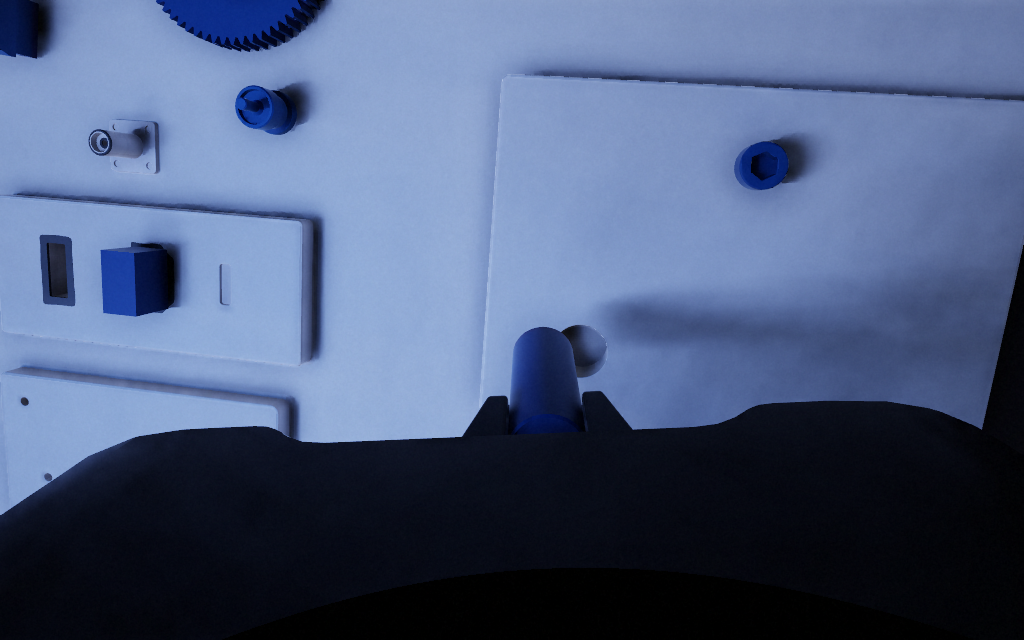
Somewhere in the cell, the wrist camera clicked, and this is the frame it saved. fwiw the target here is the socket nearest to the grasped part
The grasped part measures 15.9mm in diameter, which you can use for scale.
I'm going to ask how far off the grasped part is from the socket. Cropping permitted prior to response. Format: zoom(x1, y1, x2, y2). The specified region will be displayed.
zoom(470, 230, 700, 460)
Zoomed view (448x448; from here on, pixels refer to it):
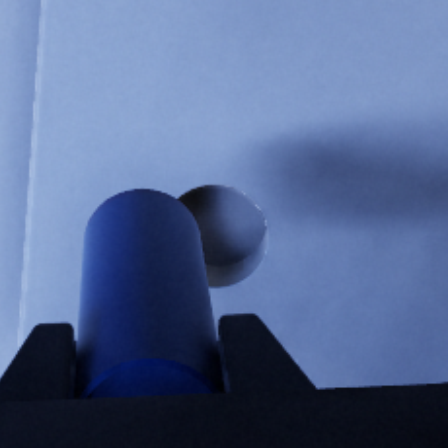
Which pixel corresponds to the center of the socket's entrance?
(214,236)
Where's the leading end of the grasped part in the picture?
(141,242)
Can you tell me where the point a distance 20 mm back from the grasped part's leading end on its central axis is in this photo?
(144,305)
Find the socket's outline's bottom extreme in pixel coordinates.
(213,287)
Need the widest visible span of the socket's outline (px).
105
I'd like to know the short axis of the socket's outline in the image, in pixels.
102
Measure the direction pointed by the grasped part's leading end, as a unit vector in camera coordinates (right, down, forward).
[0.03, -0.33, 0.94]
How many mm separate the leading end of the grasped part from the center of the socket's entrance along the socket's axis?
Hard to tell from nearly end-on: probably 26 to 47 mm. A look from the side would settle it.
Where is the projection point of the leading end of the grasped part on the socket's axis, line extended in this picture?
(204,288)
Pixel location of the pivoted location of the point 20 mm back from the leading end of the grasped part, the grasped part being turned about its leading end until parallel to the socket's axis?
(125,280)
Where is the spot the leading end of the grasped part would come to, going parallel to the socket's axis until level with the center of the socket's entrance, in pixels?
(161,197)
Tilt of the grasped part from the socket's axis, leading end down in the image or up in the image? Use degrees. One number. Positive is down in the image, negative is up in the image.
-9
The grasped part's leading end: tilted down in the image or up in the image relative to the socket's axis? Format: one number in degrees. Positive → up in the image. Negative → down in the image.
+9
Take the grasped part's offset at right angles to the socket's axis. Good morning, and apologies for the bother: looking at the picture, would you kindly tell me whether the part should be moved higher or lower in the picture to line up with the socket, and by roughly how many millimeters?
Lower, by 6.2 mm
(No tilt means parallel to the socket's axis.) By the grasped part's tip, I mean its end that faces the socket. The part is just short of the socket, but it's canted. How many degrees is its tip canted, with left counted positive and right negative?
+7°
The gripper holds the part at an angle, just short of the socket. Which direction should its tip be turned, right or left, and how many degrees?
Right, 7 degrees
